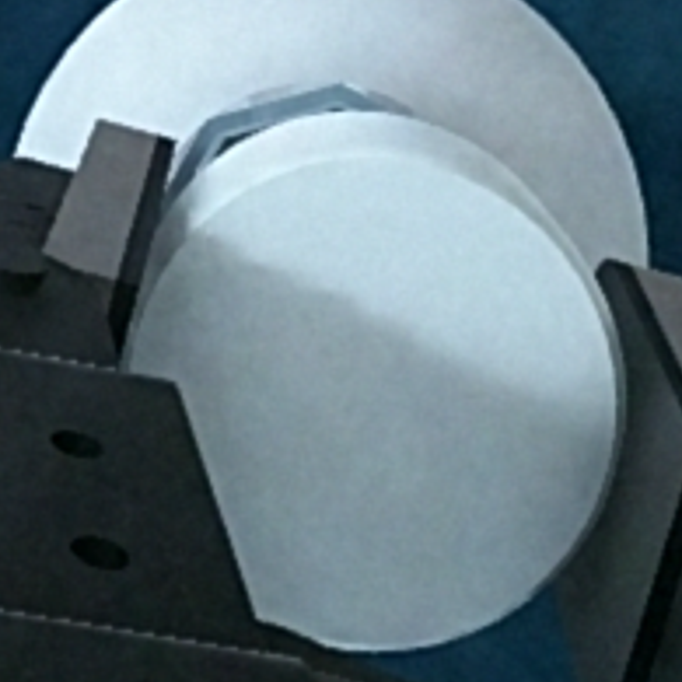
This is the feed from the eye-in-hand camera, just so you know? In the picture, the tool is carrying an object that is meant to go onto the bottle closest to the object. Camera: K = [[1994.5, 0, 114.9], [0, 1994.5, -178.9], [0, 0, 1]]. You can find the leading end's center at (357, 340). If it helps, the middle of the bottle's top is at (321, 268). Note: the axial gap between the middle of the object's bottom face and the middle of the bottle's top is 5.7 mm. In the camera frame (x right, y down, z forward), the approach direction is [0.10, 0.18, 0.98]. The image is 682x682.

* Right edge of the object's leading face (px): (589, 340)
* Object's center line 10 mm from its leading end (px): (364, 371)
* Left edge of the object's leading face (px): (129, 339)
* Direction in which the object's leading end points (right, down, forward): [0.07, 0.03, 1.00]
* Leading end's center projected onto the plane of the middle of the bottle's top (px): (356, 335)
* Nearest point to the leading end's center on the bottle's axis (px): (321, 270)

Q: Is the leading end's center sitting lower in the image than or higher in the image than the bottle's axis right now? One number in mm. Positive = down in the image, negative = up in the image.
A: 5.3

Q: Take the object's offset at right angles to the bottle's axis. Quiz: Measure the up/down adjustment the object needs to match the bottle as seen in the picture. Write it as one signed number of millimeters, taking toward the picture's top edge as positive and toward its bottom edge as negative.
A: +5.3 mm

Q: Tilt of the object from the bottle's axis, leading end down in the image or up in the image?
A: Up

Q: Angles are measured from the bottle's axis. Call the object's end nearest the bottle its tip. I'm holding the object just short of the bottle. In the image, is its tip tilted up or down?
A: Up

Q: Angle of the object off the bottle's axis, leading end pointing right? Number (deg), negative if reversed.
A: -1
